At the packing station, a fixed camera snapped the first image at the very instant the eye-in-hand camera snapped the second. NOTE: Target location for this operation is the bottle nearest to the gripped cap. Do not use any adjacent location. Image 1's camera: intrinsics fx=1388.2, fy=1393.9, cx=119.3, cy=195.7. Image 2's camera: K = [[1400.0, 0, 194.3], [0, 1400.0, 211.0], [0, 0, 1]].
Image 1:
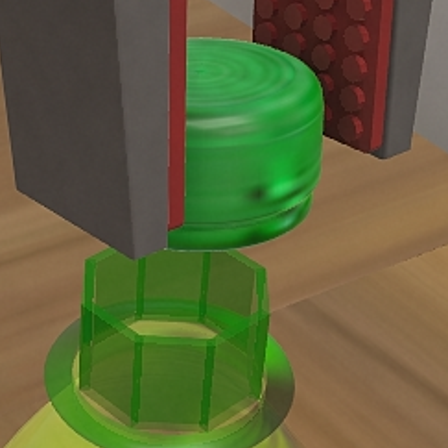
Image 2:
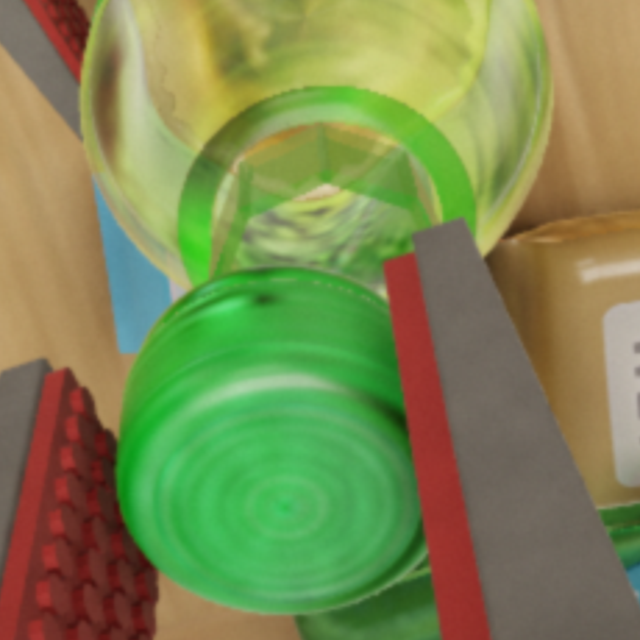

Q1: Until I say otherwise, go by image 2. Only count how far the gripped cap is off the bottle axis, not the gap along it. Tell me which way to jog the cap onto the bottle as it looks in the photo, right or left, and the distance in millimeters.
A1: Right, 6 millimeters
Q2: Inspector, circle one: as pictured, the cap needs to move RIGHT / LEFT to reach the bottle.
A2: Right
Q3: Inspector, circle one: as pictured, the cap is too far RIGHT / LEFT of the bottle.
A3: Left
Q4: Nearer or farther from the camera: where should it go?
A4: nearer
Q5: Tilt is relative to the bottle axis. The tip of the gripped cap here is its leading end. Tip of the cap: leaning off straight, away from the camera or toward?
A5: Toward
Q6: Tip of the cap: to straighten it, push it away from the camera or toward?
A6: Away
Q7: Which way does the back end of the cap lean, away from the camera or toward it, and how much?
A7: Away from the camera, 8 degrees.
